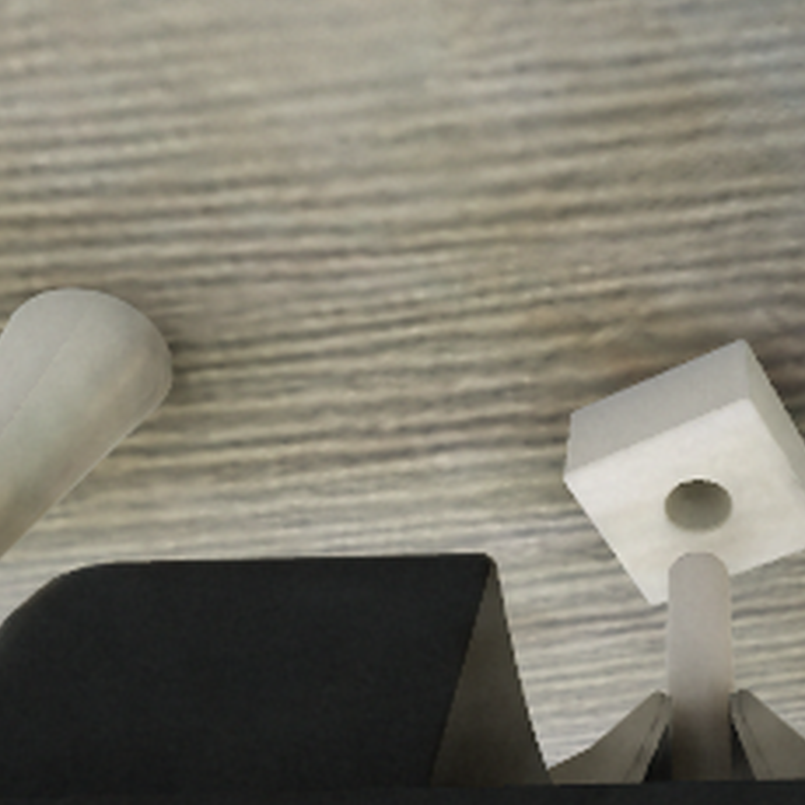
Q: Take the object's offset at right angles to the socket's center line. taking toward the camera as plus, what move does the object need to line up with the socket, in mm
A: +8 mm

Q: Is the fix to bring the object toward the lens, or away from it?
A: Toward the lens, 8 mm.
